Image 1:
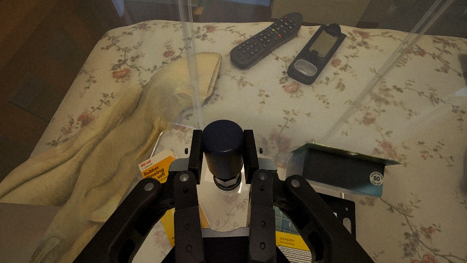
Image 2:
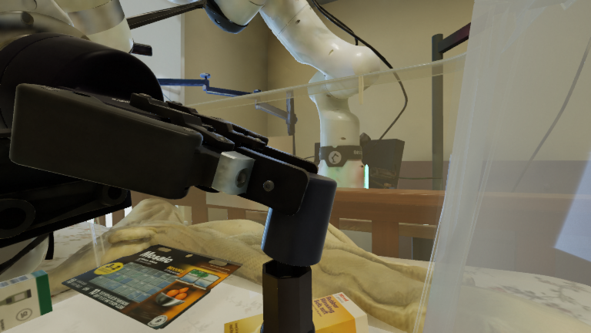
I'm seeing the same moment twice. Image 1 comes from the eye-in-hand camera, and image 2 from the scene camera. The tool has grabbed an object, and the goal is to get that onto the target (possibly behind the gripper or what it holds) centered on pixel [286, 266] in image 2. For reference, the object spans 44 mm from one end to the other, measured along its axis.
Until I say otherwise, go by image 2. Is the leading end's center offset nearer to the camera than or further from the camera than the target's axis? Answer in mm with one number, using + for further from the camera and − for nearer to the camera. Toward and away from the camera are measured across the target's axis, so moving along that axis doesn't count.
-1
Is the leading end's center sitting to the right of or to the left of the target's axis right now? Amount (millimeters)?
3 mm right
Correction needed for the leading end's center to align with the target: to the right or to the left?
left
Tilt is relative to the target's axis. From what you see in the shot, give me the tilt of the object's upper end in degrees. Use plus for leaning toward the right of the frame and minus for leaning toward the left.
13°
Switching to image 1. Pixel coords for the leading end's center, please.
(225, 162)
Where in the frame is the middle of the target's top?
(225, 167)
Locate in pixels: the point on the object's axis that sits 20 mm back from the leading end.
(224, 151)
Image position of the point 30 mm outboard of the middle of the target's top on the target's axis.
(224, 159)
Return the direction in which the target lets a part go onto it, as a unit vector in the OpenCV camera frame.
[0.01, 0.41, 0.91]
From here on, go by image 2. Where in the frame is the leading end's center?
(290, 250)
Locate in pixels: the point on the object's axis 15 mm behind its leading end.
(296, 224)
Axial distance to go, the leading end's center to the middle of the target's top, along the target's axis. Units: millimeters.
10 mm
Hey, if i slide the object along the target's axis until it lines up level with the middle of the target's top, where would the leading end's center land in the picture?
(291, 267)
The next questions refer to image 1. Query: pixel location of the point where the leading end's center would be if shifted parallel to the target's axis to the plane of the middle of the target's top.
(226, 164)
